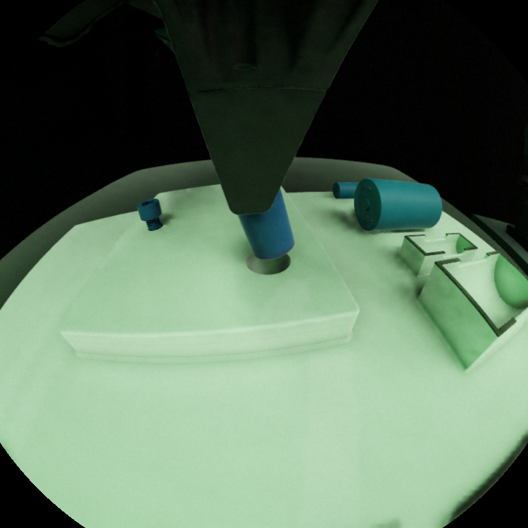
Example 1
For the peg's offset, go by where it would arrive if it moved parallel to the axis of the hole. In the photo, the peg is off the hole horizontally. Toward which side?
The right side

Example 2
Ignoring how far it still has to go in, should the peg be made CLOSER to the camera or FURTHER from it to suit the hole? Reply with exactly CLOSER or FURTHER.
CLOSER

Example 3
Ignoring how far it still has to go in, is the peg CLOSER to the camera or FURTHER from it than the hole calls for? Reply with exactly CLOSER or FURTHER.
FURTHER

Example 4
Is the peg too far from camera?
Yes

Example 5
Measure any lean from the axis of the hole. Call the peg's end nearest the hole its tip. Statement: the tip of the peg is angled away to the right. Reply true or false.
true

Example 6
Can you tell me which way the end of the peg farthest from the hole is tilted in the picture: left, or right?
Left

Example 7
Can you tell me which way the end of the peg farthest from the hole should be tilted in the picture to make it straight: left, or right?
Right
